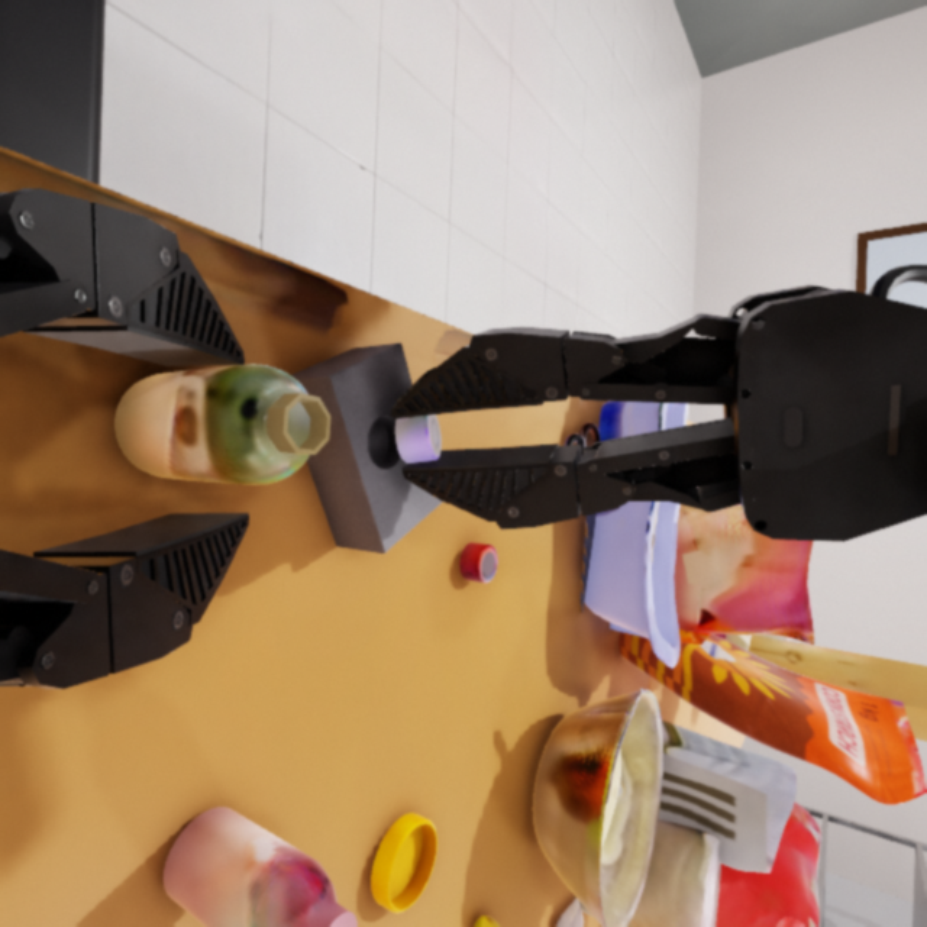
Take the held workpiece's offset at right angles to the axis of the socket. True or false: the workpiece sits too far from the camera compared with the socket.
True
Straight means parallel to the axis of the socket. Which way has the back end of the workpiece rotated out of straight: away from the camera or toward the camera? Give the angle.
Away from the camera, 22°
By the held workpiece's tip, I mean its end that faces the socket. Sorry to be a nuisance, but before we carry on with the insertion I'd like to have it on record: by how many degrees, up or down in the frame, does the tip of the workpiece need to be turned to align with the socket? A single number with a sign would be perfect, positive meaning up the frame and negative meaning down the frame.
+7°
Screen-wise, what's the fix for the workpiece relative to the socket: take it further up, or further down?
Take it further down on the screen.
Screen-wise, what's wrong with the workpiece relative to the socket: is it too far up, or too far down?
It's too far up on the screen.
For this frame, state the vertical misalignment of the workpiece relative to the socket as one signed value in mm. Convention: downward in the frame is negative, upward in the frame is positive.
+2.0 mm
